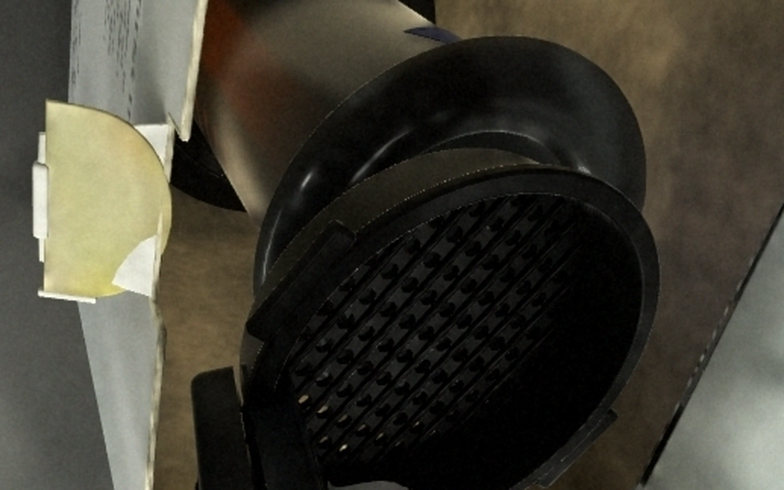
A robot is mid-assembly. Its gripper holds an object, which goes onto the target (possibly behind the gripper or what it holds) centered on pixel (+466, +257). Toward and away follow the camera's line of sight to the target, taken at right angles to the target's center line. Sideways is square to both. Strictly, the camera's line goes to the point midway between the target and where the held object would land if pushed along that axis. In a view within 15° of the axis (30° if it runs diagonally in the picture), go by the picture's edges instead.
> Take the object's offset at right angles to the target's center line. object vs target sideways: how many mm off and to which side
14.3 mm, left
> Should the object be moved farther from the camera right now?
Yes
